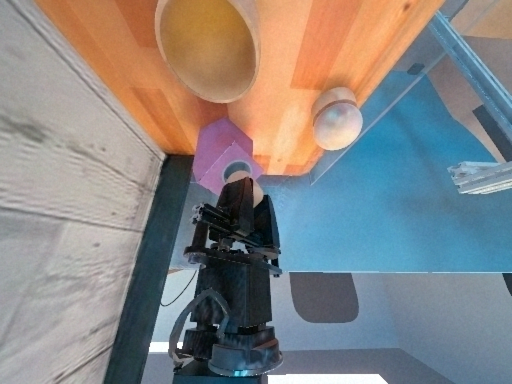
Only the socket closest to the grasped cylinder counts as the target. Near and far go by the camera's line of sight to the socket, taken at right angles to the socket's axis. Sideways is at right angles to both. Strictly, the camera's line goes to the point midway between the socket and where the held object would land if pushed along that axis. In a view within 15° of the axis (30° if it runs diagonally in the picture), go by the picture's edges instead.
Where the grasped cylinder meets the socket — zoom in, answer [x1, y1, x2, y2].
[180, 130, 280, 230]
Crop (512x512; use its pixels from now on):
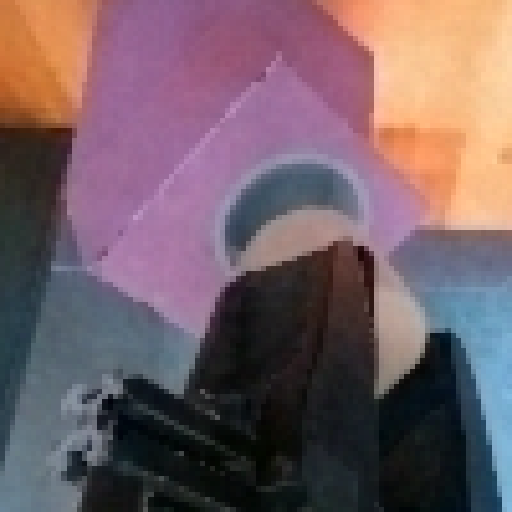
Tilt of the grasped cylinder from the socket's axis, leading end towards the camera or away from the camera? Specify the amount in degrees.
1° towards
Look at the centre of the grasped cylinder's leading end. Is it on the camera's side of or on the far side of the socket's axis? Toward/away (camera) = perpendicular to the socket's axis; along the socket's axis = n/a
far side
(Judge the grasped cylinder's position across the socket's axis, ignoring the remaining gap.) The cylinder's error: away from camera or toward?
Away from the camera.
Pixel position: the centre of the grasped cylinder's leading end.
(304, 269)
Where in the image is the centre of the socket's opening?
(295, 229)
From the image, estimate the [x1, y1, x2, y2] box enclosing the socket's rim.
[224, 162, 361, 291]
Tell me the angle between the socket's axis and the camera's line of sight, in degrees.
34
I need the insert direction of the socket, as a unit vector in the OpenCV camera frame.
[-0.42, -0.54, 0.73]
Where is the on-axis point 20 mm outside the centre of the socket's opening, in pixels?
(331, 278)
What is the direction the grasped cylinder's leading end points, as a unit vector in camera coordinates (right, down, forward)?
[-0.41, -0.56, 0.72]
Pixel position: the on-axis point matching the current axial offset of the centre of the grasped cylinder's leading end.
(303, 241)
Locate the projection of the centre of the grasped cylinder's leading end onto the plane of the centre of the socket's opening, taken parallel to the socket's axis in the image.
(296, 258)
